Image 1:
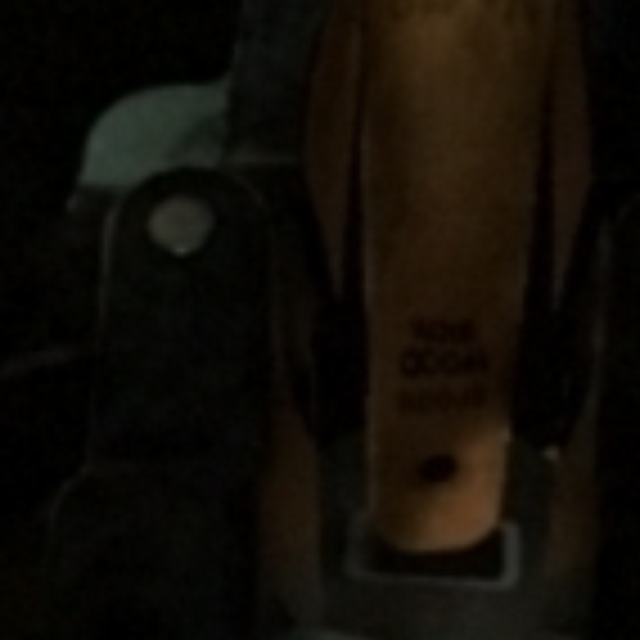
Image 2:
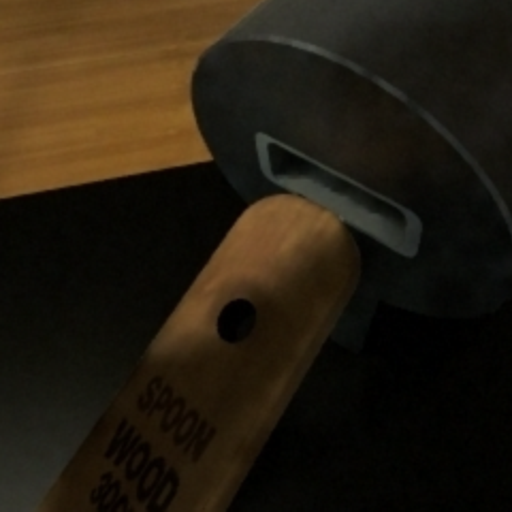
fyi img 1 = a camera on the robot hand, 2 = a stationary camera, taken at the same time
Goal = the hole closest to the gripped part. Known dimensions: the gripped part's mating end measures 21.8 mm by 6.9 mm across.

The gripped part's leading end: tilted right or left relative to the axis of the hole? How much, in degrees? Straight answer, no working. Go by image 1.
1° left

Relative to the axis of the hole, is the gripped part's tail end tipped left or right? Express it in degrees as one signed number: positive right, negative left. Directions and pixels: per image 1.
1

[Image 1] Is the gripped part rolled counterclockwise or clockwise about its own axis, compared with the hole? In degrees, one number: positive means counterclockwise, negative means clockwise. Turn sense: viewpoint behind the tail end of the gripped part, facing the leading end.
12

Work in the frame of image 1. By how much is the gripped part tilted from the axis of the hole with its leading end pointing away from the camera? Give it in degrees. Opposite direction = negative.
-12
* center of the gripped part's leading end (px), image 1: (433, 539)
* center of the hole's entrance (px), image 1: (433, 548)
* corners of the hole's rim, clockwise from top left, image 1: (364, 515), (506, 526), (504, 583), (356, 572)
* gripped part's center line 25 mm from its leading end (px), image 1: (438, 436)
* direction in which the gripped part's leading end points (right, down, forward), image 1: [-0.05, 0.72, 0.69]
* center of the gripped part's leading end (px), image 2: (321, 209)
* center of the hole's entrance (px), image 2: (333, 194)
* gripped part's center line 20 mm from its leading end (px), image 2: (249, 321)
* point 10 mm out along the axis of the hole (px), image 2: (298, 240)
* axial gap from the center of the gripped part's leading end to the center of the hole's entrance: 3.5 mm
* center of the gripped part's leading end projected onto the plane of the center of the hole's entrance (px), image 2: (333, 194)
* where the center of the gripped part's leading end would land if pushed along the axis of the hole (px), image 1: (432, 548)
